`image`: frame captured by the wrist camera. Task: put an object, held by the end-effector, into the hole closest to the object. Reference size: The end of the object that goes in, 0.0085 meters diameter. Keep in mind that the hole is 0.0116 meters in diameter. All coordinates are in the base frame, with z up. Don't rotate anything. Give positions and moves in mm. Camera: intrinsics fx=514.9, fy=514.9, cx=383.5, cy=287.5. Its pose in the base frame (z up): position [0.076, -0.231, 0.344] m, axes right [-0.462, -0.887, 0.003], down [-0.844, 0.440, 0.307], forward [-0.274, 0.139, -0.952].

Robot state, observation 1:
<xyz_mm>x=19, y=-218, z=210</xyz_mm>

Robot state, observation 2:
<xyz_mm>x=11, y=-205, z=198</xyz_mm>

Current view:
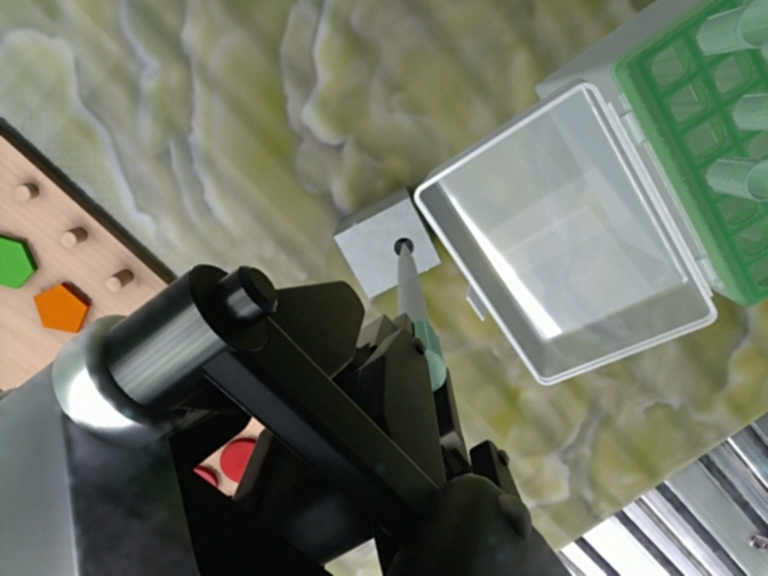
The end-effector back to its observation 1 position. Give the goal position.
x=19, y=-218, z=210
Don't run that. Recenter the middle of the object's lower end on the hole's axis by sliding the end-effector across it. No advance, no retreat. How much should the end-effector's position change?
x=-2, y=1, z=0
